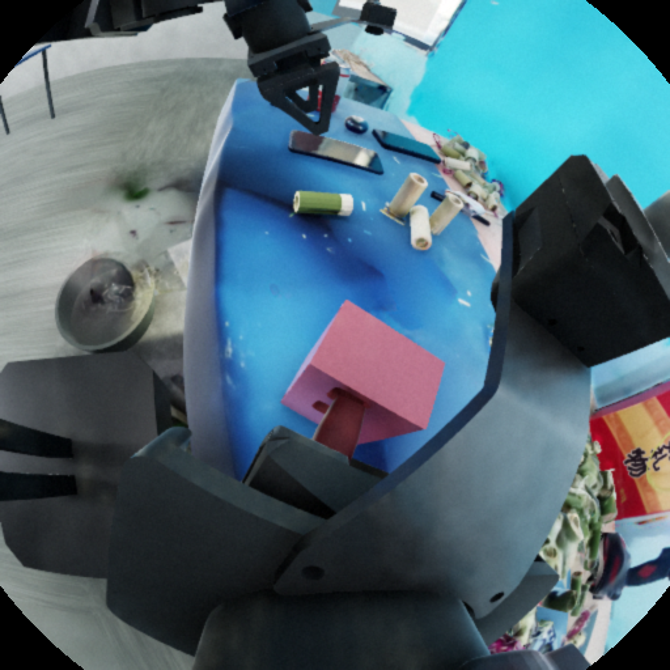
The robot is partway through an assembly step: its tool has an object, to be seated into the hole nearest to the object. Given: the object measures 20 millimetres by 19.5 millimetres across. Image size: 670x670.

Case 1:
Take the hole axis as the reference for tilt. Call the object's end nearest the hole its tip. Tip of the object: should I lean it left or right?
Right.
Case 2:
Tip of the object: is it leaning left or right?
Left.
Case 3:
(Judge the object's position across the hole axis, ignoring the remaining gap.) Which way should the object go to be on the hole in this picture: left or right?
left
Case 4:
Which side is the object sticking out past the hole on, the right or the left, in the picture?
right
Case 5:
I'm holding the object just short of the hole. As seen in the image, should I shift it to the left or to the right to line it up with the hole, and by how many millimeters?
To the left, 1.7 mm
